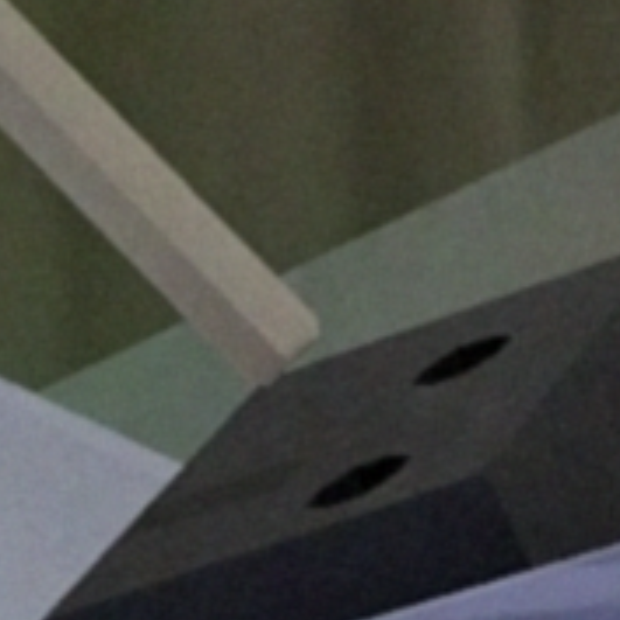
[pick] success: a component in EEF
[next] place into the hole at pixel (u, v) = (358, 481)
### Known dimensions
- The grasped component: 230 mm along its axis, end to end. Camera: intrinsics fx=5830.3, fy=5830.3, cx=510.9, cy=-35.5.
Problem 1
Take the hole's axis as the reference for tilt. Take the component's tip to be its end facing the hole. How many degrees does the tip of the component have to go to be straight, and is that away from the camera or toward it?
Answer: 15°, away from the camera
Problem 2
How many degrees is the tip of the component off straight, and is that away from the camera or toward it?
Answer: 15°, toward the camera
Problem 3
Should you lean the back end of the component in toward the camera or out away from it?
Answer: toward
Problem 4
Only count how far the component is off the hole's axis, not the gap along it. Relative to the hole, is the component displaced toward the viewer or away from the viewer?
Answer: Away from the viewer
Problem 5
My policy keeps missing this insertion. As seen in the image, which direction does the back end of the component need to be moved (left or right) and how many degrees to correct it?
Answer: Right, 18 degrees
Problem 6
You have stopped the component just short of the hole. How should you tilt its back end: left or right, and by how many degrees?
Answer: Right, 18°
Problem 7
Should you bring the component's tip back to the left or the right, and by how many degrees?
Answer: The left, 18°
